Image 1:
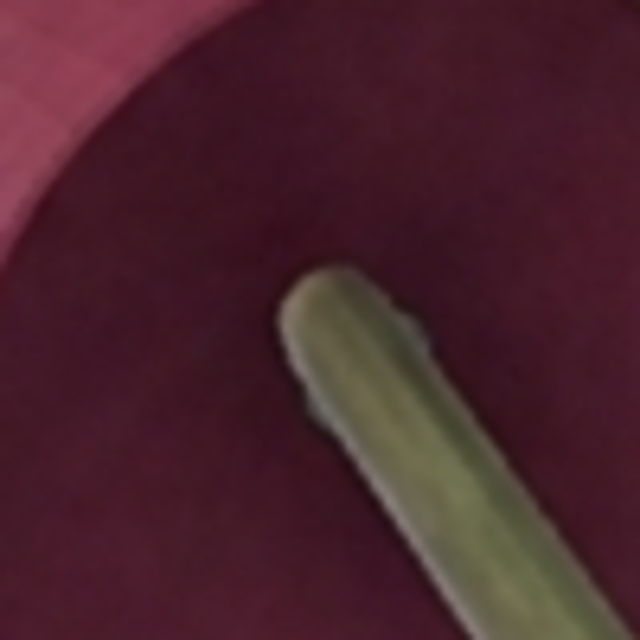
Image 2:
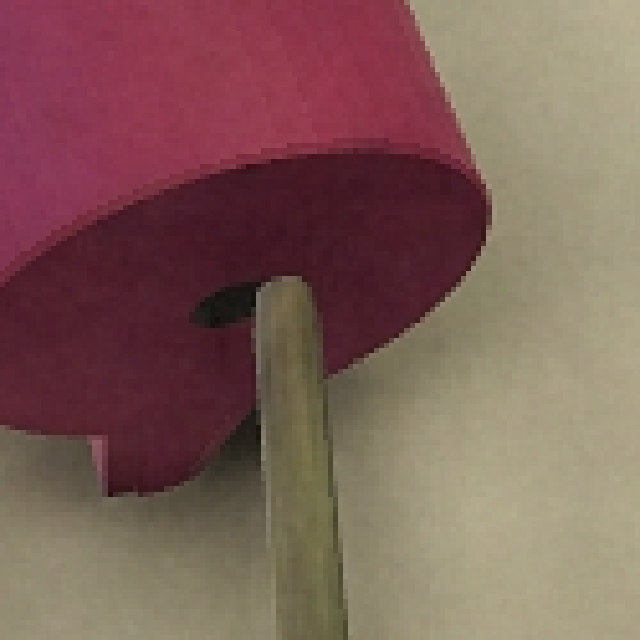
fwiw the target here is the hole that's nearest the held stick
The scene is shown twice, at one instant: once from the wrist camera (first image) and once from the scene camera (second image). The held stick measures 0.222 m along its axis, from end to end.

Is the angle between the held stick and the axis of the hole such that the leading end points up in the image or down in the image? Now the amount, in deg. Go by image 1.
up, 12°

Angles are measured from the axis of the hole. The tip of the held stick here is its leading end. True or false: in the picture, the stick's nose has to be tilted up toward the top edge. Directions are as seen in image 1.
False

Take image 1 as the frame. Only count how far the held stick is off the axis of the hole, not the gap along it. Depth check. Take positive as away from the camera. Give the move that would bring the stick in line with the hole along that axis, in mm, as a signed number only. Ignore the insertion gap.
+6.5

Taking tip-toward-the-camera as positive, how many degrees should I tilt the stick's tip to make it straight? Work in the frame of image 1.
-6 degrees

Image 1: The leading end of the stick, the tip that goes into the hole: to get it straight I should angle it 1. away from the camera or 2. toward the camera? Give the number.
1

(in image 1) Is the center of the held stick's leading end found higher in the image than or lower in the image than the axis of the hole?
higher

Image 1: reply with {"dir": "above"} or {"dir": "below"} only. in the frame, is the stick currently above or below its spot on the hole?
{"dir": "above"}
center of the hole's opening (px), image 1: [367, 372]
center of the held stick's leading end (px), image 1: [317, 297]
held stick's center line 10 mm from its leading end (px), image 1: [398, 417]
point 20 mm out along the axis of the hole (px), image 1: [579, 524]
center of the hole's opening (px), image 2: [236, 304]
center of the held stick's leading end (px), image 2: [283, 284]
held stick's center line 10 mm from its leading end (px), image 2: [294, 415]
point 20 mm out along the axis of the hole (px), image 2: [319, 547]
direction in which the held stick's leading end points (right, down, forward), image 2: [-0.18, -0.87, 0.46]
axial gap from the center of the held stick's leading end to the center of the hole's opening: 2.4 mm
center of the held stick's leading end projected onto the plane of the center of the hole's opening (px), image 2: [273, 256]
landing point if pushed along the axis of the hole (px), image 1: [295, 282]

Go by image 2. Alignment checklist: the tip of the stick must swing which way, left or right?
left

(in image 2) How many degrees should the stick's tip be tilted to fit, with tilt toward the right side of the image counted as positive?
-13°

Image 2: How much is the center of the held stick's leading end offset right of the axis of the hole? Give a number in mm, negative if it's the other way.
3.7

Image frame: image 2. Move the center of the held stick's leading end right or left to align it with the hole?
left
